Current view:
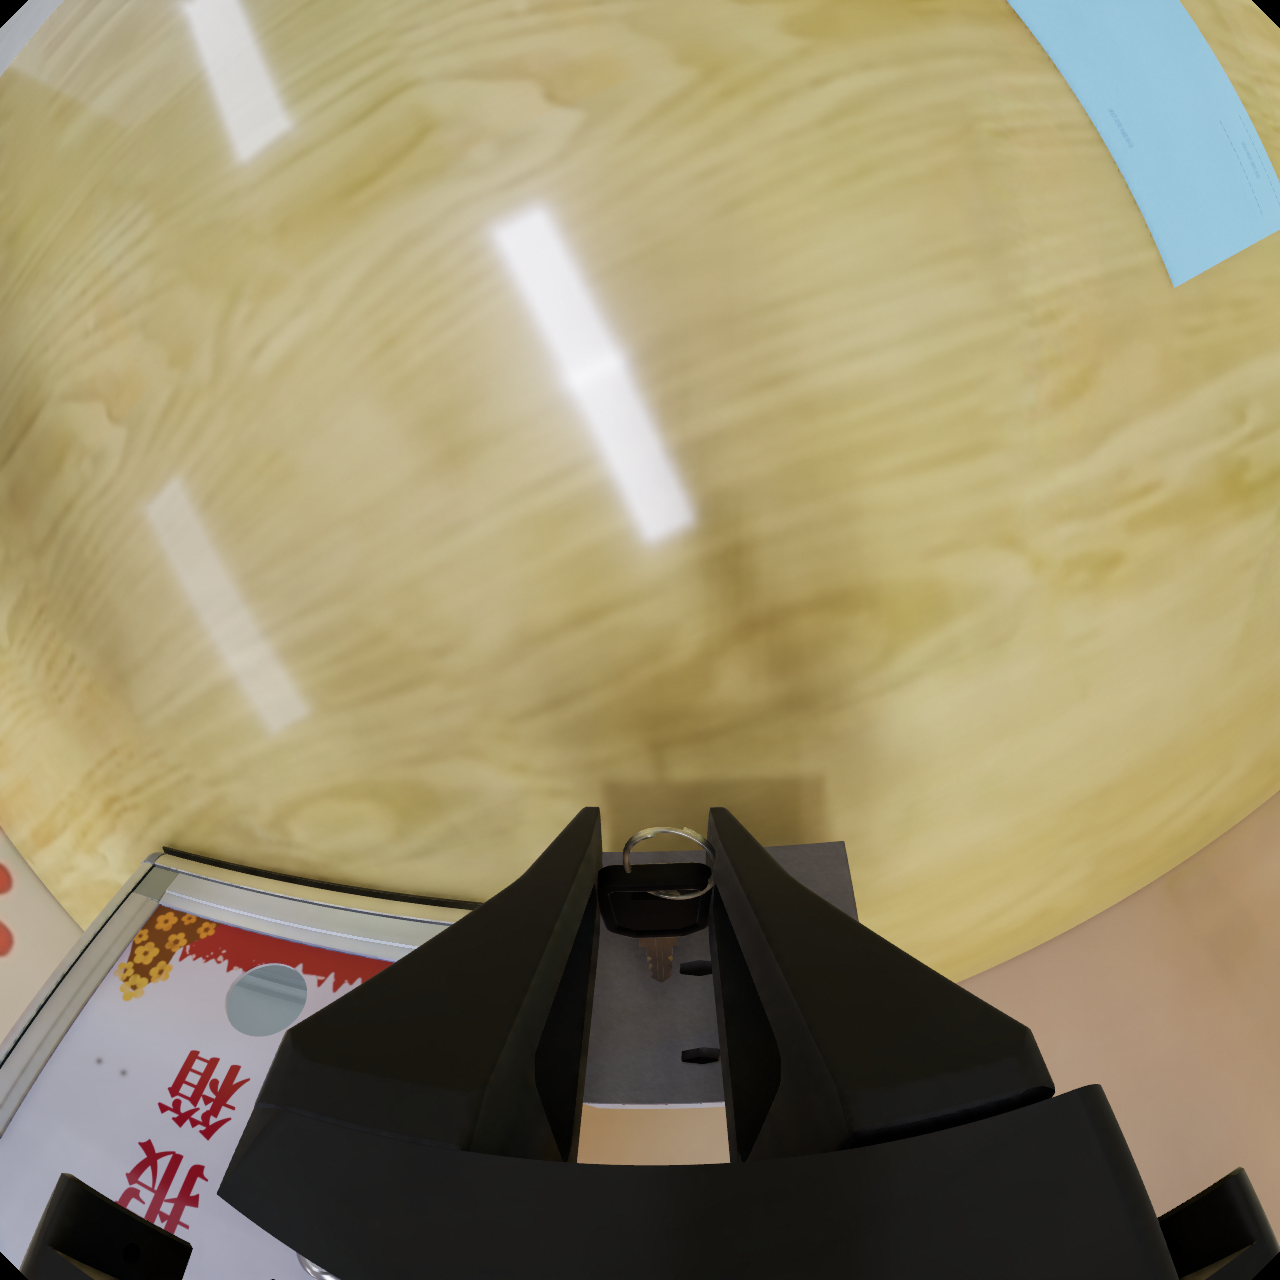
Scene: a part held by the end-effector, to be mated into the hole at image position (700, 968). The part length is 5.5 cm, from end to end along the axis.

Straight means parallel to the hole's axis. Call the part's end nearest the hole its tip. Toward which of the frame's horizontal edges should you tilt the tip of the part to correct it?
Toward the top edge
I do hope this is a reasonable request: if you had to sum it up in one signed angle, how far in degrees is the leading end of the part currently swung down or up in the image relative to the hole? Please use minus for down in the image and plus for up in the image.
-12°
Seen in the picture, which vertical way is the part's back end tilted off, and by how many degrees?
Up, 12°
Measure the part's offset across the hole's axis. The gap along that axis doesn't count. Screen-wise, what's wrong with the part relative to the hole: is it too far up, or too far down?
It's too far down on the screen.
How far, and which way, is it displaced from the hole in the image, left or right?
9 mm left
